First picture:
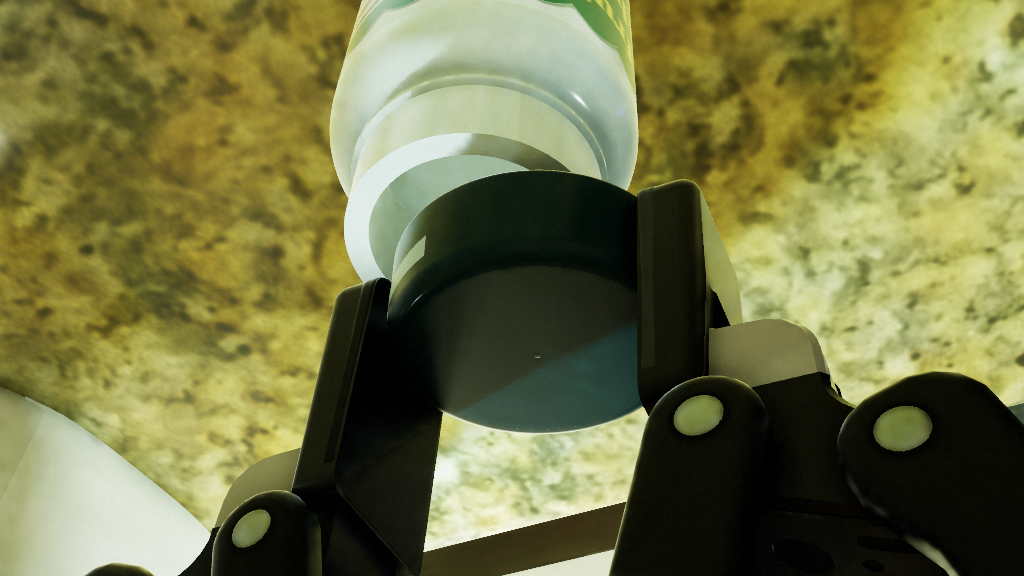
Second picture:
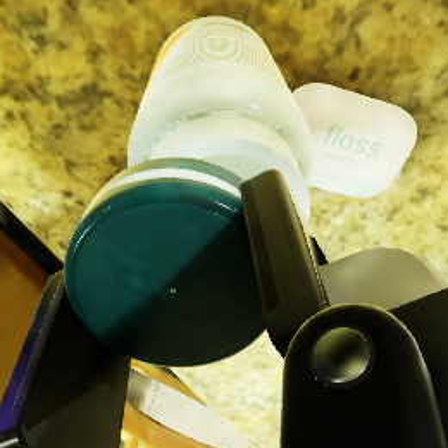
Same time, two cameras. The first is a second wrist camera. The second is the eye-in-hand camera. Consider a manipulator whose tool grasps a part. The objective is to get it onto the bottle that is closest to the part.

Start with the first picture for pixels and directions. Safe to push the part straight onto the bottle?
Not yet. Tilt the part's rear end 7.6 deg towards the camera, pivoting on its leading end. Shift the part 9.5 mm left and 1.5 mm away from the camera. Then push it straight on.
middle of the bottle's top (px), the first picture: [473, 242]
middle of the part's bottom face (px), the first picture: [537, 273]
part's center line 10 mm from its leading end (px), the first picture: [537, 328]
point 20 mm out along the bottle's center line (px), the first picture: [464, 336]
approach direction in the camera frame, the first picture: [0.03, -0.66, 0.75]
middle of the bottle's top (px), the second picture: [224, 216]
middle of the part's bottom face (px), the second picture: [180, 246]
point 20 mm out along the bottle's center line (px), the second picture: [227, 280]
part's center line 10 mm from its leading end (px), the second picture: [175, 275]
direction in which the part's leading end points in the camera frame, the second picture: [0.03, -0.42, 0.91]
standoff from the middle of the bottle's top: 8.0 mm
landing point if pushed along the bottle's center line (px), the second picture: [182, 223]
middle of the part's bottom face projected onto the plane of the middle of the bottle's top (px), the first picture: [538, 238]
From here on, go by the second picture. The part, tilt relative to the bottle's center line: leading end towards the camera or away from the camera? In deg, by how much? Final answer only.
7.5 deg away
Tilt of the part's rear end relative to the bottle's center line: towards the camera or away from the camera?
towards
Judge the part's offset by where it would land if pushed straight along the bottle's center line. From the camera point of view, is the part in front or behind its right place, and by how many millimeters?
Behind, 2.1 mm
